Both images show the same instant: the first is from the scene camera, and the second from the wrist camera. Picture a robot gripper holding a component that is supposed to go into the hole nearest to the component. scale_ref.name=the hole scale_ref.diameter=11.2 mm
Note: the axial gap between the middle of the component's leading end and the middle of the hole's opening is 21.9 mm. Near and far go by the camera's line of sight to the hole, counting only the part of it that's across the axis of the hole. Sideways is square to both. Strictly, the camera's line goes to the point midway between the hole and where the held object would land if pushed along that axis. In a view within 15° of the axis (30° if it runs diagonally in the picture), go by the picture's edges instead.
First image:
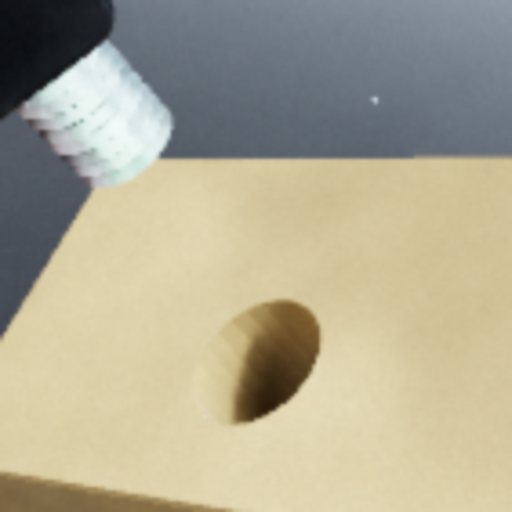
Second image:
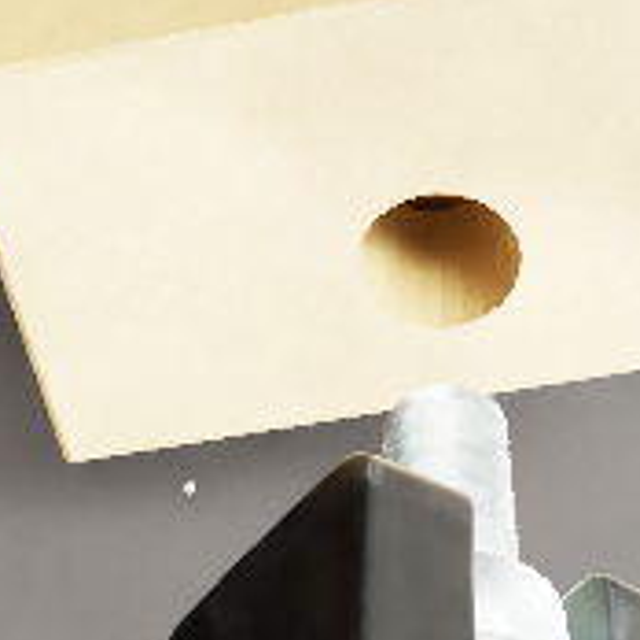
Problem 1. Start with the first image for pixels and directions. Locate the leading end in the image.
x=125, y=144
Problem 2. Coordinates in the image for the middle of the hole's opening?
x=256, y=360
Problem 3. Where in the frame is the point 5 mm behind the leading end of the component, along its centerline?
x=83, y=98
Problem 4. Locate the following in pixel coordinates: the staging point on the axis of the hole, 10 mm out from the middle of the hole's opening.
x=189, y=285
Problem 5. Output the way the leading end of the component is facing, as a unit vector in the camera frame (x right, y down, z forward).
[0.43, 0.67, 0.61]
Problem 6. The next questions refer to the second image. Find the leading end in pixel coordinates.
x=445, y=431
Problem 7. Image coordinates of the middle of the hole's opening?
x=439, y=262
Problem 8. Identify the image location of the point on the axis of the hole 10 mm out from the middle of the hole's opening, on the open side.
x=443, y=354
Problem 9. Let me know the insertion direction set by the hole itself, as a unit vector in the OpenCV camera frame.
[-0.01, -0.66, 0.75]
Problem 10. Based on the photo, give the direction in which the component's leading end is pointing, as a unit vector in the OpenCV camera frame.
[-0.03, -0.68, 0.74]
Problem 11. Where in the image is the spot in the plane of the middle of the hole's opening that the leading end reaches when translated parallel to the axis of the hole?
x=434, y=220
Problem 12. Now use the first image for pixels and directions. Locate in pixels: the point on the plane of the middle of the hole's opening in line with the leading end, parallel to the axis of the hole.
x=277, y=323
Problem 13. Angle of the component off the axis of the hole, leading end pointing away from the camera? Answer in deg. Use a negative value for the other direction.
1
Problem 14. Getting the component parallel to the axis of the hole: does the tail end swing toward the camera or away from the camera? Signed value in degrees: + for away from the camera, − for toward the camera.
1
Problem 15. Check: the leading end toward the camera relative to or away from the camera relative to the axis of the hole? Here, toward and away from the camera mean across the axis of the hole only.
Away
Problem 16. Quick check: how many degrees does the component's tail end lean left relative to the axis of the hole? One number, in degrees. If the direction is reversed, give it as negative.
1
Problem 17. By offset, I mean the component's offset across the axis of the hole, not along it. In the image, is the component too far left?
No
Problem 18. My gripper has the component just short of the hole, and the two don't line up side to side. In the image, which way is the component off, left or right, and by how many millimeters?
Right, 3.1 mm
